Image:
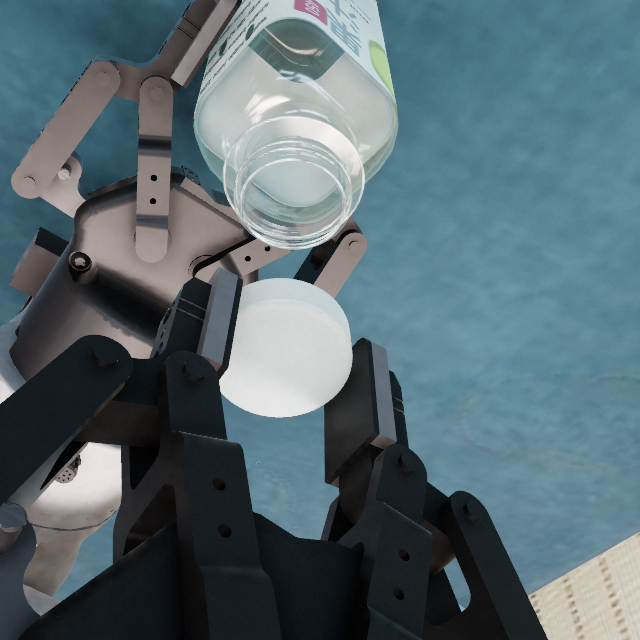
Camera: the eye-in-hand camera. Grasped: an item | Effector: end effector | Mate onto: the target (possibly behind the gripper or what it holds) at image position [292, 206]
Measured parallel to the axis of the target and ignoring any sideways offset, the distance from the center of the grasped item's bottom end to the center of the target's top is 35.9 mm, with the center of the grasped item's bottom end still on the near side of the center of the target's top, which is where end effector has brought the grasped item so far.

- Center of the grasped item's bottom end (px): (280, 338)
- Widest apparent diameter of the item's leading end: 140 px
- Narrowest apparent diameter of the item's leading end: 115 px
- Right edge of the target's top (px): (347, 209)
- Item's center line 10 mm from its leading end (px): (280, 359)
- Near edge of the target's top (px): (295, 157)
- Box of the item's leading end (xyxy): [209, 278, 349, 393]
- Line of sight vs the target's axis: 33°
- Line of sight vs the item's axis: 34°
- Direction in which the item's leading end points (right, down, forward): [-0.06, -0.54, 0.84]
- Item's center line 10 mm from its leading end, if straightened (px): (278, 364)
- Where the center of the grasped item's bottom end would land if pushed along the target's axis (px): (284, 260)
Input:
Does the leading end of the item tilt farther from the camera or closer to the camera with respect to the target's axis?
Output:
Farther
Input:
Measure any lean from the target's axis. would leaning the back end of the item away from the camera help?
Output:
yes
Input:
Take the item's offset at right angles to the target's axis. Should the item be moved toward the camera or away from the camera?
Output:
toward the camera
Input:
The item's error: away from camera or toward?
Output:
Away from the camera.
